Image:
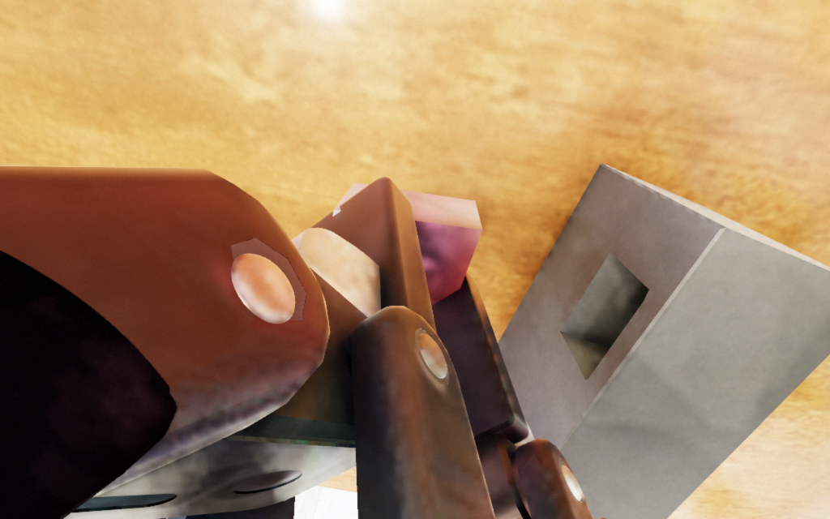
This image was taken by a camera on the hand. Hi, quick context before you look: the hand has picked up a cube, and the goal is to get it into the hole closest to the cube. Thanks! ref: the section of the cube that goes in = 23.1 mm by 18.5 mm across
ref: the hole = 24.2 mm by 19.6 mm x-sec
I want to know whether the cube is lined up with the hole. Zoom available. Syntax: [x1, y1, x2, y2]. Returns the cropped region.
[330, 130, 690, 490]
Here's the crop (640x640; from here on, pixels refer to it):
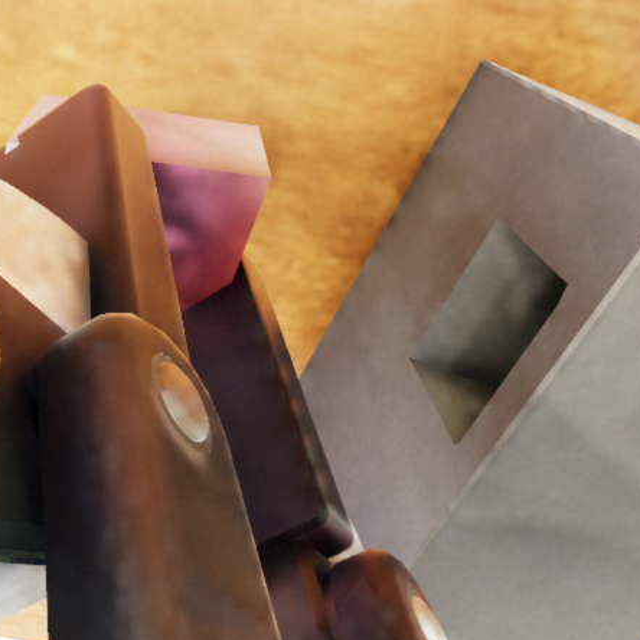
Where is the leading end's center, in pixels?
(231, 237)
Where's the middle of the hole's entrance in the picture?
(478, 327)
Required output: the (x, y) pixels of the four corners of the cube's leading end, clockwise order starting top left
(258, 126), (271, 178), (202, 358), (202, 282)
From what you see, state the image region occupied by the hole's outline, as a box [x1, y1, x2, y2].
[409, 217, 570, 447]
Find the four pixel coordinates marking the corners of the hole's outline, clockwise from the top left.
(498, 217), (570, 287), (455, 447), (409, 357)
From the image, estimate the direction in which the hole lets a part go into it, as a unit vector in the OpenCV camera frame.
[0.93, 0.34, 0.13]
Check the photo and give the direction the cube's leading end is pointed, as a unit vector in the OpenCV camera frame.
[0.96, 0.27, 0.07]
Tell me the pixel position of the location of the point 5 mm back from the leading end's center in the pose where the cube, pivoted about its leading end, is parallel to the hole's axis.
(193, 223)
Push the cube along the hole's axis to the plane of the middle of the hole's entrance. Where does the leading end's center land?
(488, 332)
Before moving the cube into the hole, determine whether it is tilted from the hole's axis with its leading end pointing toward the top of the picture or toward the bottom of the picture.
Up
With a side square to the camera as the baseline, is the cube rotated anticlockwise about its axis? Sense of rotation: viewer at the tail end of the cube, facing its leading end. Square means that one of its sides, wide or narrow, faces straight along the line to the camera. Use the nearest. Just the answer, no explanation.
No
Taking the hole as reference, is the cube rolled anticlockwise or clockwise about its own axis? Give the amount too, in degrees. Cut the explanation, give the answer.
1 degree clockwise
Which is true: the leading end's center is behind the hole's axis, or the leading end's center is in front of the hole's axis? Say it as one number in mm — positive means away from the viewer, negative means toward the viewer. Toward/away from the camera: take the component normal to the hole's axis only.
-2
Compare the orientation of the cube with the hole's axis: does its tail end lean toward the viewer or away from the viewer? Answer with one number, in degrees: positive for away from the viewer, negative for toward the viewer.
4
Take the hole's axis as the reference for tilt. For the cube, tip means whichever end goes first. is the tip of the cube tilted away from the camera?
no
